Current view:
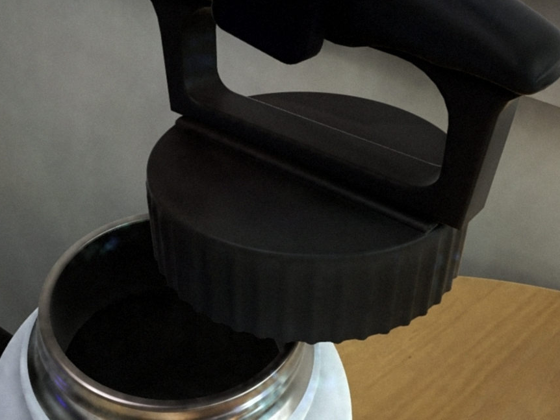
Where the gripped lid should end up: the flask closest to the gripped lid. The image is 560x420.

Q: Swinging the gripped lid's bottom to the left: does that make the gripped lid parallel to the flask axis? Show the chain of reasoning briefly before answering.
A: Bottom at (305, 235)
30 mm back along its center line: (309, 116)
If it were straight, that would be at (324, 124)
The difference has a component of 14.3 px to the left
At about 4.95 px/mm, that's 14.3 / 4.95 = 2.9 mm
Its upper end leans asin(2.9 / 30) = 6° that way, so its bottom points to the right
Final answer: Yes
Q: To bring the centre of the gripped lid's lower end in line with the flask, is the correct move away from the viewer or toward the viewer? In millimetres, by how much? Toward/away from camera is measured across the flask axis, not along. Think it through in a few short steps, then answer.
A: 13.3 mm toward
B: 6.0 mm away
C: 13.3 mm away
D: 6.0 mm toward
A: Bottom at (305, 235), flask at (174, 293)
Gap along the axis ≈ 9.0 mm
Pushed straight on, it lands at (300, 263)
Its miss has a component of 42.7 px away from the viewer
Scale that way ≈ 3.2 px/mm
Offset = 42.7 / 3.2 = 13.3 mm
Final answer: A
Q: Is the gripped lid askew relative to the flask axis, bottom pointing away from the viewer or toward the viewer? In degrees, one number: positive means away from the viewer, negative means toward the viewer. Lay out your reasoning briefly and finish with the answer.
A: If it were straight, the gripped lid would be seen about 48° from end-on
It's seen about 53° from end-on
Its upper end leans 53 - 48 = 5° away from the viewer, so its bottom points toward the viewer
Final answer: -5
